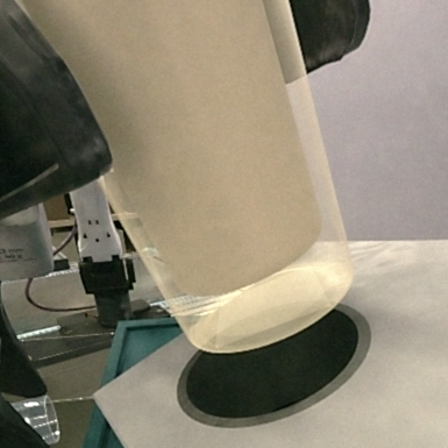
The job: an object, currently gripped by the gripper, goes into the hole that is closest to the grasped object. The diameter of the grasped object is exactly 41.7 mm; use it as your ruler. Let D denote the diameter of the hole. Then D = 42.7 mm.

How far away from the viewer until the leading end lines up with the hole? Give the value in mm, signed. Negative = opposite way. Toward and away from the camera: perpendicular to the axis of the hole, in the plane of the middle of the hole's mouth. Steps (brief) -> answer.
Leading end at (267, 303), hole at (266, 353)
Gap along the axis ≈ 9.1 mm
Pushed straight in, it lands at (278, 333)
Its miss has a component of 13.4 px away from the viewer
Scale that way ≈ 2.01 px/mm
Offset = 13.4 / 2.01 = 6.7 mm
So: -6.7
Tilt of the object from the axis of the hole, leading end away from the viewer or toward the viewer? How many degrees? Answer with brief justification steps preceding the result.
If it were straight, the object would be seen about 67° from end-on
It's seen about 67° from end-on
Its rear end leans 67 - 67 = 0°
So: 0 degrees
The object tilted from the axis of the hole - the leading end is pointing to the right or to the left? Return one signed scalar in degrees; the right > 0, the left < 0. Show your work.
Leading end at (267, 303)
50 mm back along its center line: (163, 47)
If it were straight, that would be at (167, 44)
The difference has a component of 5.4 px to the left
At about 6.07 px/mm, that's 5.4 / 6.07 = 0.9 mm
Its rear end leans asin(0.9 / 50) = 1° that way, so its leading end points to the right
So: +1
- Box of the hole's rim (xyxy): [186, 305, 358, 418]
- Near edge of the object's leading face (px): (285, 342)
